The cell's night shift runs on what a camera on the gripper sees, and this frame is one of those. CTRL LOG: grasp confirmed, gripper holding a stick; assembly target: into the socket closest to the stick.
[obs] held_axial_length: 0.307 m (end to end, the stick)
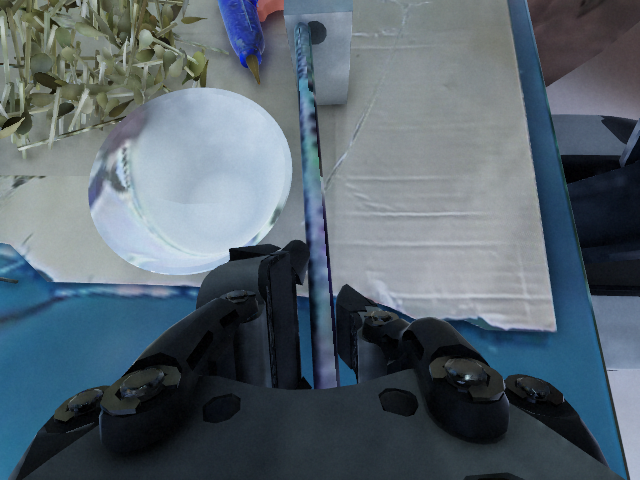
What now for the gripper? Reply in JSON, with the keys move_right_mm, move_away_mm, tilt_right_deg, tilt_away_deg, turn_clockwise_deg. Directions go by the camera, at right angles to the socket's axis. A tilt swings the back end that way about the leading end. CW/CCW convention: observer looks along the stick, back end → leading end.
{"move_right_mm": 7.6, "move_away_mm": 1.9, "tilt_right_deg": -4, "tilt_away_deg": 3, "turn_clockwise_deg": 0}

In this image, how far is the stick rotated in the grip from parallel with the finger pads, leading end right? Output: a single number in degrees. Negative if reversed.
-1
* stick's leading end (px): (302, 30)
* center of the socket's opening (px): (314, 33)
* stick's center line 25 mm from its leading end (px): (304, 62)
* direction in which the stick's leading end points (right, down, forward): [-0.07, -0.96, 0.28]
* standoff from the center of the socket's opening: 1 mm
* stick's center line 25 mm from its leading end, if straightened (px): (301, 63)
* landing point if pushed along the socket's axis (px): (302, 29)
